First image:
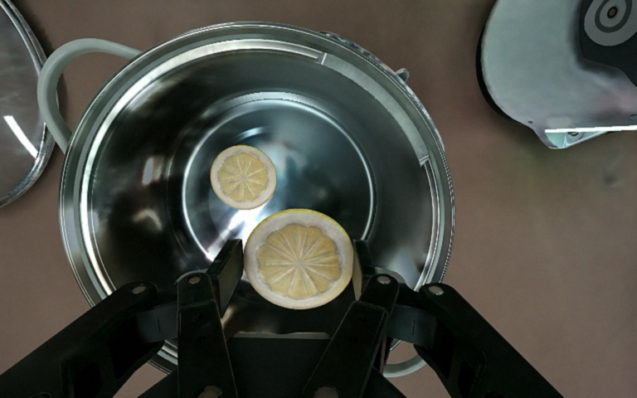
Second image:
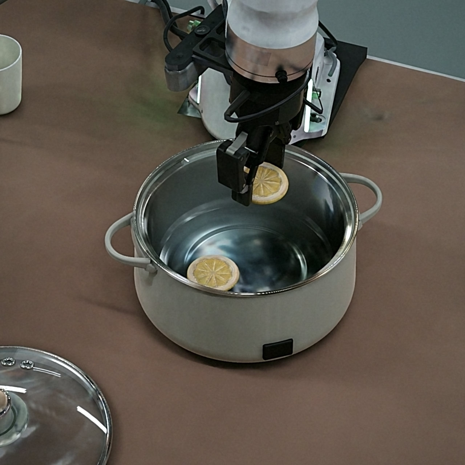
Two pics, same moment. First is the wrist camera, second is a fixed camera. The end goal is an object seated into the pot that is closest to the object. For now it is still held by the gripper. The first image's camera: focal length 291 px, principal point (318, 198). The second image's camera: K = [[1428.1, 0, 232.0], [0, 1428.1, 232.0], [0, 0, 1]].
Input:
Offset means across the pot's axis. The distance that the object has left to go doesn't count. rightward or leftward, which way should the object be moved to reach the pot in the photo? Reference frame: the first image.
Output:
leftward

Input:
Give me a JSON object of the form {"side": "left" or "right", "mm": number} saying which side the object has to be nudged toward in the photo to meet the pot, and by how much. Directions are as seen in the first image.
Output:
{"side": "left", "mm": 23.8}

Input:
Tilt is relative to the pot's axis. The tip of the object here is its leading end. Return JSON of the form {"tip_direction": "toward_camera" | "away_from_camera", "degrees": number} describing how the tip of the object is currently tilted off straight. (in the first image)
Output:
{"tip_direction": "toward_camera", "degrees": 5}

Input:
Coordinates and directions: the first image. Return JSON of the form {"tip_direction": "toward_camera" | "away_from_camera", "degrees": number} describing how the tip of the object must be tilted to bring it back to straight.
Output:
{"tip_direction": "away_from_camera", "degrees": 5}
